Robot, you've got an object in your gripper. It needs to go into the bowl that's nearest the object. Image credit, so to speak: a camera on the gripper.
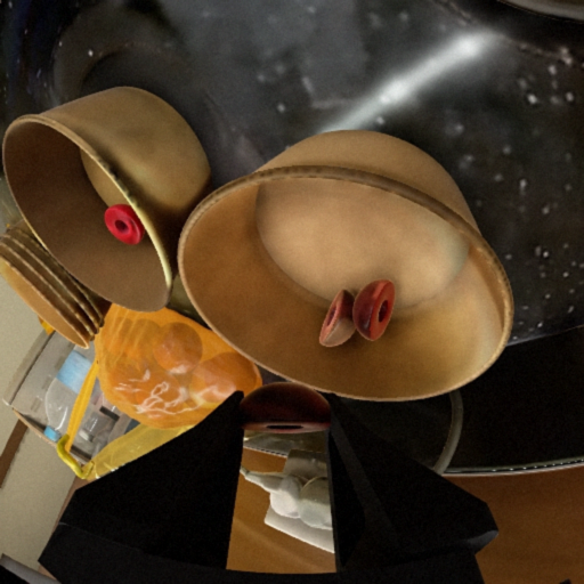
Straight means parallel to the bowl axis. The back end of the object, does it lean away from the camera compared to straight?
Yes

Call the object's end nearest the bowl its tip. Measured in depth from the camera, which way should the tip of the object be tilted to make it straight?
Away from the camera

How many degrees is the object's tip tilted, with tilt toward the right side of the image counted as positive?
-20°

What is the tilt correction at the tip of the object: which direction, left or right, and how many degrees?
Right, 20°

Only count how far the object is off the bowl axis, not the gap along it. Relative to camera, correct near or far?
Near
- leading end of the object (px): [284, 384]
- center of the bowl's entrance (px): [331, 332]
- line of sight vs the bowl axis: 59 degrees
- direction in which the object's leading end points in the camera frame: [-0.01, -0.84, 0.55]
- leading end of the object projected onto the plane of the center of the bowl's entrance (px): [306, 326]
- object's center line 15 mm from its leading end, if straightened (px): [270, 420]
